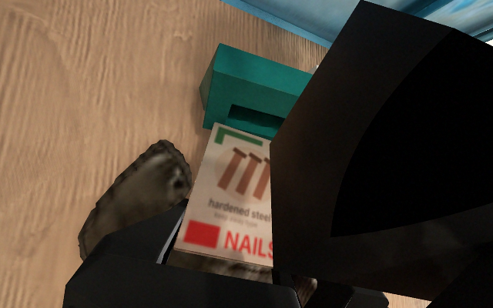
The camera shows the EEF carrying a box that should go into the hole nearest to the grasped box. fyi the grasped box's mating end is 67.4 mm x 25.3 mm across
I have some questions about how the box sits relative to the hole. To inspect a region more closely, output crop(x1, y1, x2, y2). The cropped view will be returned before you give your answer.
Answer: crop(160, 58, 410, 308)
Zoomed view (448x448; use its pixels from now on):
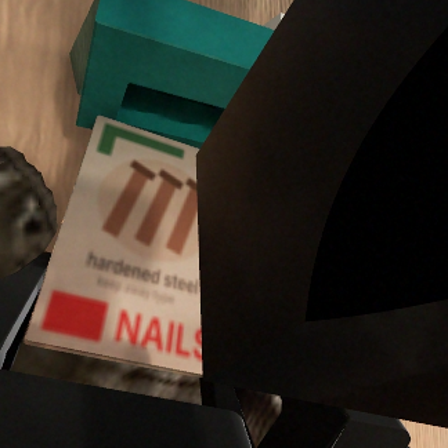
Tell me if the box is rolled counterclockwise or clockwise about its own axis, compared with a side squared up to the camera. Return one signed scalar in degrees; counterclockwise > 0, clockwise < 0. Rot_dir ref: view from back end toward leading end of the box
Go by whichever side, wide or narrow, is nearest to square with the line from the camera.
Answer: -13
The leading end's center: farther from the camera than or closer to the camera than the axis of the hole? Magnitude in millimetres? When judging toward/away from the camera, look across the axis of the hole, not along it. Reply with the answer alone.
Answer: Farther, 14.6 mm
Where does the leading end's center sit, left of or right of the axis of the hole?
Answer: Left
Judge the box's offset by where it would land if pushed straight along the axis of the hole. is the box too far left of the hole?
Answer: yes
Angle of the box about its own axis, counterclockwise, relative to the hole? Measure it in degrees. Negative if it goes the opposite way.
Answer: -1
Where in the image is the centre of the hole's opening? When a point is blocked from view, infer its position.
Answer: [193, 121]
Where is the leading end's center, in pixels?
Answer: [159, 151]
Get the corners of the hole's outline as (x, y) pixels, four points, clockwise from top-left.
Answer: [128, 82], [274, 122], [244, 152], [115, 121]
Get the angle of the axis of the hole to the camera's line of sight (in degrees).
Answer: 50°
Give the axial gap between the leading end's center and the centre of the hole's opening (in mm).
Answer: 6.9 mm
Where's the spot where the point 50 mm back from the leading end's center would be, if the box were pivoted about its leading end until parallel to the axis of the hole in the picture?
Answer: [152, 249]
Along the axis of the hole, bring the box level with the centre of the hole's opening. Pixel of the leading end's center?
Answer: [159, 139]
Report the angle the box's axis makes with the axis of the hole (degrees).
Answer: 5°
